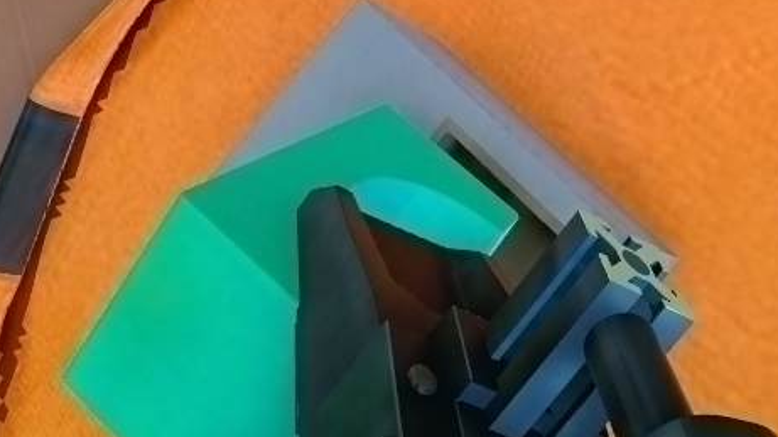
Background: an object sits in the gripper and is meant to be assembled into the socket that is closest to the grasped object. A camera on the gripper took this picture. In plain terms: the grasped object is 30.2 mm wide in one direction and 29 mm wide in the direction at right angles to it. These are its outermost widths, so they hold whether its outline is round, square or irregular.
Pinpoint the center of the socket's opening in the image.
(448, 255)

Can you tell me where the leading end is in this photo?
(402, 226)

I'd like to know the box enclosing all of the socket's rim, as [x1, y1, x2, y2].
[337, 130, 568, 389]

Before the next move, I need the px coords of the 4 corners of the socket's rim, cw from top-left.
(447, 130), (568, 245), (449, 389), (337, 263)

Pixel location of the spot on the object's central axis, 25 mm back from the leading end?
(336, 274)

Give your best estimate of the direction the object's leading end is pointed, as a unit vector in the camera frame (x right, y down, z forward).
[0.34, -0.03, 0.94]

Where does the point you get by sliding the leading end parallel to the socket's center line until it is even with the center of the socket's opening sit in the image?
(426, 230)

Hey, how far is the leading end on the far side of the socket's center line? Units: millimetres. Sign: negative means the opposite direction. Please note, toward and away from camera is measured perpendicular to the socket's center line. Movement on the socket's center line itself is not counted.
5

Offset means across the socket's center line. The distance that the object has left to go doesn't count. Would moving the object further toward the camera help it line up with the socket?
Yes

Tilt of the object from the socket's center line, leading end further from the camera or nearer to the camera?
Further

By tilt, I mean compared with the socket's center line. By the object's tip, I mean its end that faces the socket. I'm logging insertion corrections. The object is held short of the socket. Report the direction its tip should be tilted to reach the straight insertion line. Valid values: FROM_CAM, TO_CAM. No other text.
TO_CAM

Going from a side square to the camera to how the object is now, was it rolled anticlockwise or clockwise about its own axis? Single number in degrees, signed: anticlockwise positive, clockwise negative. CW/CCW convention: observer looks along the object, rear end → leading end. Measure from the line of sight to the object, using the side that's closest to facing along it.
17

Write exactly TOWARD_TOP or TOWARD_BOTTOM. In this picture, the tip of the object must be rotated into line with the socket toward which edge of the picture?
TOWARD_BOTTOM

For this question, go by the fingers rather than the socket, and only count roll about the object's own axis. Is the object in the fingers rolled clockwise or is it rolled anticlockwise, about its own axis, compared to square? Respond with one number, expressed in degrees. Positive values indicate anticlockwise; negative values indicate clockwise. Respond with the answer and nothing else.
1
